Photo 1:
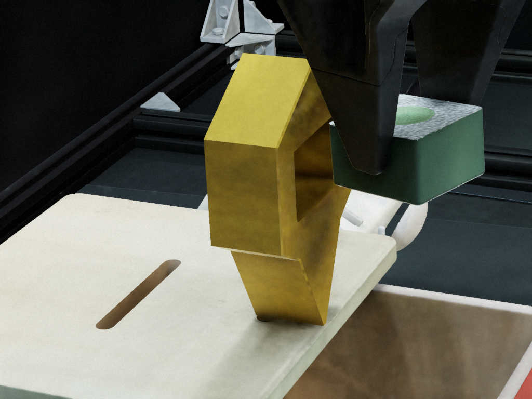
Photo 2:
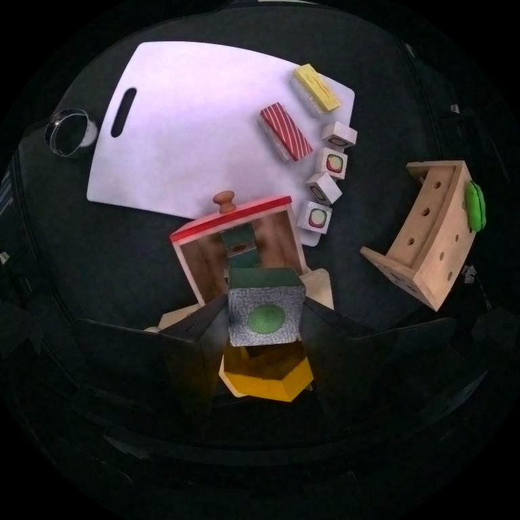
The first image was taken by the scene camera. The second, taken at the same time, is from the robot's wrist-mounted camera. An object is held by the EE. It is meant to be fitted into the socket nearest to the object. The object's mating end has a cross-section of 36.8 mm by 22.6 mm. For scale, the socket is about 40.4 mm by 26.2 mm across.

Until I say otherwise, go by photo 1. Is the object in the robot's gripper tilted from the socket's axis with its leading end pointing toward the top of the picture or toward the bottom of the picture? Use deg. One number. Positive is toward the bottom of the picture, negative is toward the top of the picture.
-4
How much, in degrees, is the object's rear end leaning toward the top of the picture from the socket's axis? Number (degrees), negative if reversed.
-4
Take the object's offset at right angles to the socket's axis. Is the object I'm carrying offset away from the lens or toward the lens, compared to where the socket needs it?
It's offset toward the lens.
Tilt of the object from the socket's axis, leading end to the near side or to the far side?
far side
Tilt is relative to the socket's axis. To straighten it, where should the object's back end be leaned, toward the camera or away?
It should be leaned away from the camera.
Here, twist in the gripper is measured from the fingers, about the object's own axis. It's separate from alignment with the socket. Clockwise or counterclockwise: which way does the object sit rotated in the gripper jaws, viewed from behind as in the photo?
Counterclockwise
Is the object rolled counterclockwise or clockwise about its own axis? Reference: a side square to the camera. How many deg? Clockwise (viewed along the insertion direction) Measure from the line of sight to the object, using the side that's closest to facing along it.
counterclockwise, 24°
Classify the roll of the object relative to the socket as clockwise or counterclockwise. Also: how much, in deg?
clockwise, 1°
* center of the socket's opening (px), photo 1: (318, 166)
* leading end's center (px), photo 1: (363, 138)
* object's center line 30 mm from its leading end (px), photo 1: (435, 152)
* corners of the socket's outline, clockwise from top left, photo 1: (293, 151), (339, 109), (341, 179), (297, 224)
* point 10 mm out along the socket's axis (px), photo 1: (346, 169)
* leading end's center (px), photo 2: (261, 332)
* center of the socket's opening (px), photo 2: (268, 338)
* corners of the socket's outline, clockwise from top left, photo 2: (239, 334), (291, 317), (302, 340), (241, 360)
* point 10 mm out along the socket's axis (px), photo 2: (264, 327)
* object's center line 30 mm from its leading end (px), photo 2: (263, 288)
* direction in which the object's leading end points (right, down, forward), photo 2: [-0.03, 0.93, 0.37]
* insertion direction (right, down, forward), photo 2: [0.29, 0.89, 0.34]
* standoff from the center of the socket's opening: 15.9 mm
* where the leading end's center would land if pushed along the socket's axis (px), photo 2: (268, 349)
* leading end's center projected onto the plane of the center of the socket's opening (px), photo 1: (319, 133)
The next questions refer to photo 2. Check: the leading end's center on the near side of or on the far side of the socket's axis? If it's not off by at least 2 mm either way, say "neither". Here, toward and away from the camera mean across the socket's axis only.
near side
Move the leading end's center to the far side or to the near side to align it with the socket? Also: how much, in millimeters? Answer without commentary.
far side, 10.8 mm
